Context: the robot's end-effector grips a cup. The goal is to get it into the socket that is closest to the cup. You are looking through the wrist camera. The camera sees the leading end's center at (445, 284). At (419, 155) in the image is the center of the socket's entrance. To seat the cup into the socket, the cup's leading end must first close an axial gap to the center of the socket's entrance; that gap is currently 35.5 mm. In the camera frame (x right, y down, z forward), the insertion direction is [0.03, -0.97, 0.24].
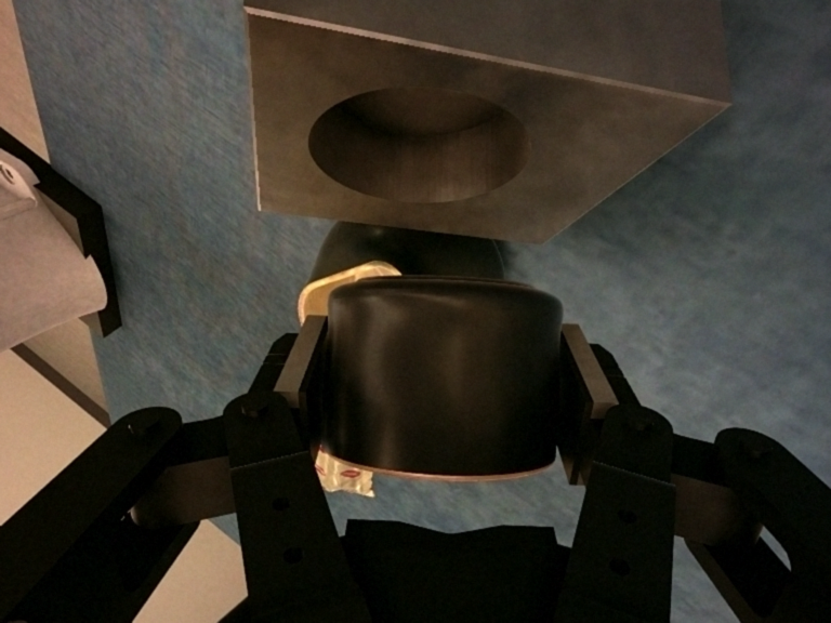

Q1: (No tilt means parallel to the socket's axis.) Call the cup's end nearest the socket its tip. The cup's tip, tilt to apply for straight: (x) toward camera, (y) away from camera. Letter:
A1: y

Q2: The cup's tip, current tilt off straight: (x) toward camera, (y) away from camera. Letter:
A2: x

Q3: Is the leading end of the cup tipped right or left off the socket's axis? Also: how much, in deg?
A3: right, 1 degree
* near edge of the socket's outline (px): (417, 86)
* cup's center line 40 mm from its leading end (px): (438, 447)
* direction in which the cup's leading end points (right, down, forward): [0.04, -1.00, 0.04]
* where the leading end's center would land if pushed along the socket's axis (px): (447, 155)
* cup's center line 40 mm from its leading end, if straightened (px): (442, 451)
